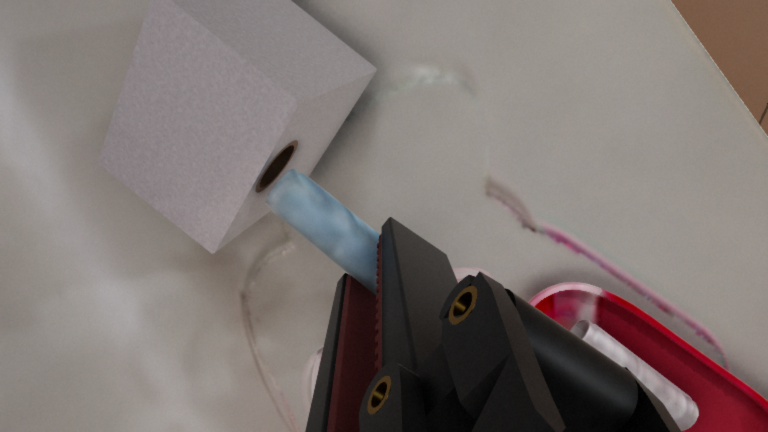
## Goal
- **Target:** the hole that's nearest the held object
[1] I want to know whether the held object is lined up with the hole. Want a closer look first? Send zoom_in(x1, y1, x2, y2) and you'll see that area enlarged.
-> zoom_in(160, 60, 400, 300)
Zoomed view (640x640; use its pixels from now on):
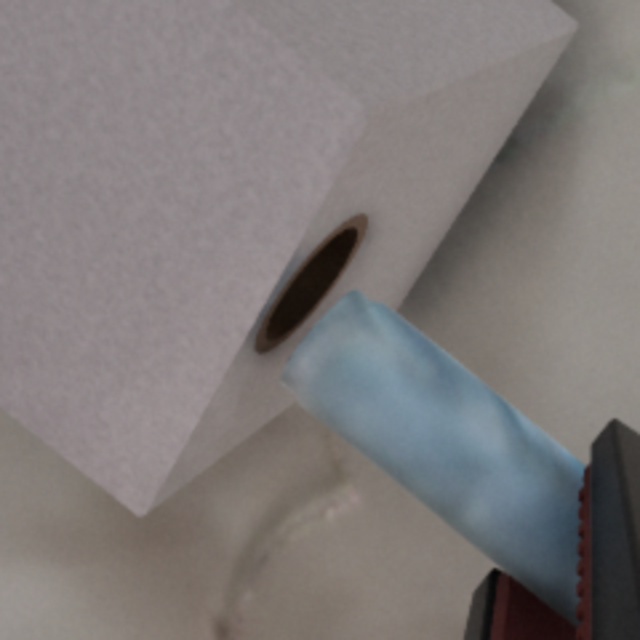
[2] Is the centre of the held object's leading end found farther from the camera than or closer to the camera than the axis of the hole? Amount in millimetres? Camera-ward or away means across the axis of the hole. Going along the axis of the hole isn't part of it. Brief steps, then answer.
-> Leading end at [315, 333], hole at [312, 284]
Gap along the axis ≈ 4.1 mm
Pushed straight in, it lands at [288, 311]
Its miss has a component of 1.9 px closer to the camera
Scale that way ≈ 1.98 px/mm
Offset = 1.9 / 1.98 = 1.0 mm
Final answer: Closer, 1.0 mm
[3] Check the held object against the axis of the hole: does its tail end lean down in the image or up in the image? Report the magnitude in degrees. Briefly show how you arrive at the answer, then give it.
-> Leading end at [315, 333]
30 mm back along its center line: [515, 493]
If it were straight, that would be at [516, 492]
The difference has a component of 1.7 px down in the image
At about 8.57 px/mm, that's 1.7 / 8.57 = 0.2 mm
Its tail end leans asin(0.2 / 30) = 0° that way
Final answer: 0 deg
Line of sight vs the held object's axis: 79 deg
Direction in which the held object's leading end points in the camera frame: [-0.78, -0.63, -0.01]
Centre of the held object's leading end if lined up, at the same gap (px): [339, 306]
